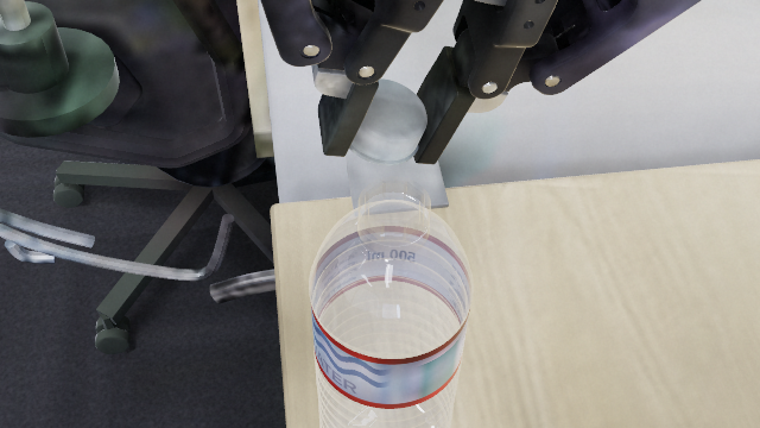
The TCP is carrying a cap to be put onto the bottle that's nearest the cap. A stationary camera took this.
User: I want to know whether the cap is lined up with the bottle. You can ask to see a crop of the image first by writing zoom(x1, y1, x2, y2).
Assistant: zoom(290, 50, 490, 250)
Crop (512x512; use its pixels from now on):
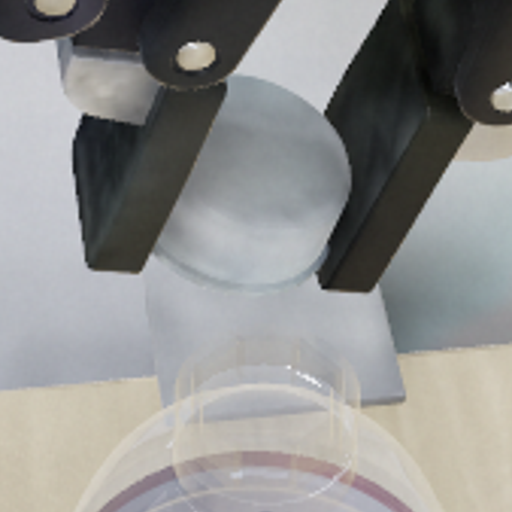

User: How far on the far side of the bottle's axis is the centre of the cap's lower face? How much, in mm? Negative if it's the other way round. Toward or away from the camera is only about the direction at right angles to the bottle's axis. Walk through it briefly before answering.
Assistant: Leading end at (226, 209), bottle at (267, 391)
Gap along the axis ≈ 21.1 mm
Pushed straight on, it lands at (224, 318)
Its miss has a component of 71.9 px farther from the camera
Scale that way ≈ 5.46 px/mm
Offset = 71.9 / 5.46 = 13.2 mm
Answer: 13.2

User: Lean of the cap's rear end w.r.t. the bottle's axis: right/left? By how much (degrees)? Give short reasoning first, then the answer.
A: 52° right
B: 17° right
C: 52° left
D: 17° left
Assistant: Leading end at (226, 209)
10 mm back along its center line: (250, 160)
If it were straight, that would be at (227, 153)
The difference has a component of 23.3 px right
At about 7.78 px/mm, that's 23.3 / 7.78 = 3.0 mm
Its rear end leans asin(3.0 / 10) = 17° that way, so its leading end points left
Answer: B

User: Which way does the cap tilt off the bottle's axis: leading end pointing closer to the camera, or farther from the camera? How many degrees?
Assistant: 4° farther
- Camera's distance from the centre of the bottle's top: 30.2 cm
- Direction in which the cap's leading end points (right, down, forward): [-0.31, 0.55, 0.77]
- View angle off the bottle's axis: 41°
